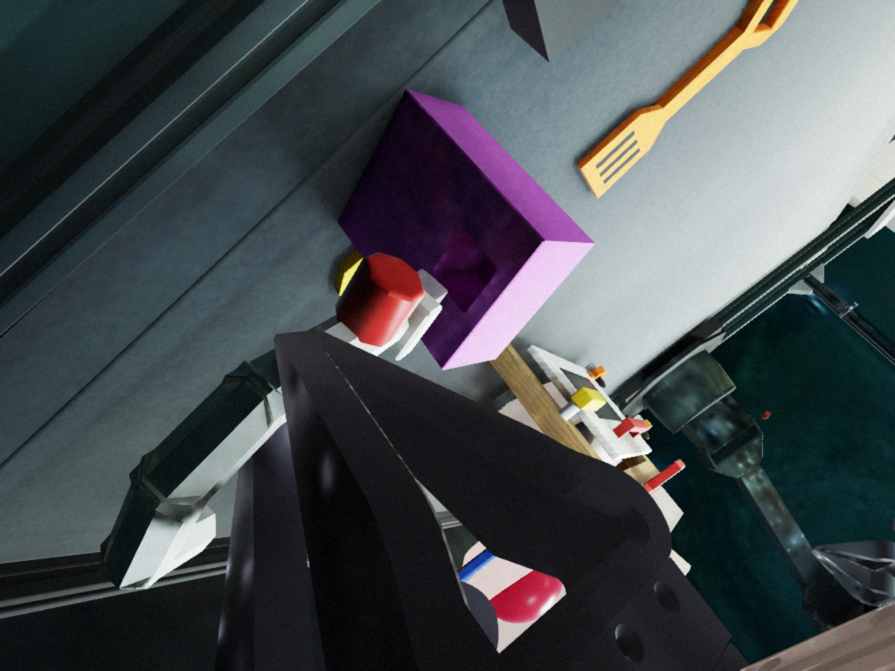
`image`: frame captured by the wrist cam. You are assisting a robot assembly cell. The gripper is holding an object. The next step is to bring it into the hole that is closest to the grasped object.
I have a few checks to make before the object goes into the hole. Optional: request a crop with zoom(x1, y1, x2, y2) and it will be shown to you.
zoom(260, 190, 580, 510)
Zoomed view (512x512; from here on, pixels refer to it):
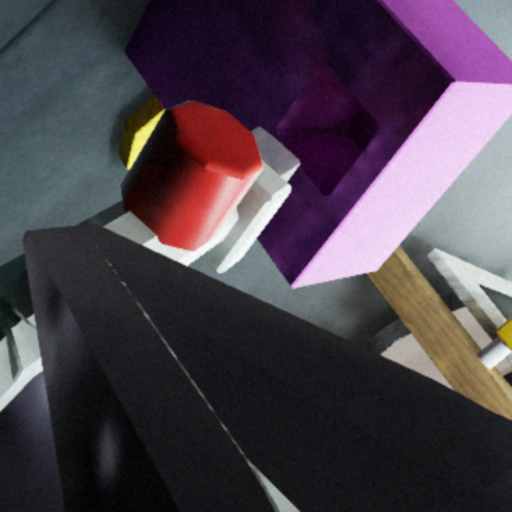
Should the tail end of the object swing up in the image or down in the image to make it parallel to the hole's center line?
Up
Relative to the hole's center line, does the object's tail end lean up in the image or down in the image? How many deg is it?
Down, 14.4°
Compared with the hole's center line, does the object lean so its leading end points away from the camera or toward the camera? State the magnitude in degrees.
Away, 15.7°
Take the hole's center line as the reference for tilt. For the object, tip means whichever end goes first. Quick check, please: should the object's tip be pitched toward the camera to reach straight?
Yes
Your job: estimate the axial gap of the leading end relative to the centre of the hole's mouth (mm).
20.3 mm
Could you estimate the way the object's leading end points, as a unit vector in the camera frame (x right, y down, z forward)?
[0.42, -0.35, 0.84]
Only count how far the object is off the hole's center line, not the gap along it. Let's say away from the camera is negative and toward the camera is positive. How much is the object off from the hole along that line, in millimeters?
+5.3 mm
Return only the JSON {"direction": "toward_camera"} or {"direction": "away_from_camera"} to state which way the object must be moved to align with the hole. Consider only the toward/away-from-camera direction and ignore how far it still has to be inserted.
{"direction": "away_from_camera"}
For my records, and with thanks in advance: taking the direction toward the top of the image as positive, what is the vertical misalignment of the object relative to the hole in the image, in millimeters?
-5.0 mm
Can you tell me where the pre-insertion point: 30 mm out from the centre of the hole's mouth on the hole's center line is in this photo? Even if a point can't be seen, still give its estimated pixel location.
(215,131)
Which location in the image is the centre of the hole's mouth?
(324,129)
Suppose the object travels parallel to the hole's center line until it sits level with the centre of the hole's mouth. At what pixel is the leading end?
(345,154)
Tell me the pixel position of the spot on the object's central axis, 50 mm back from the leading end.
(112,260)
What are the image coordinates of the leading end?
(275,157)
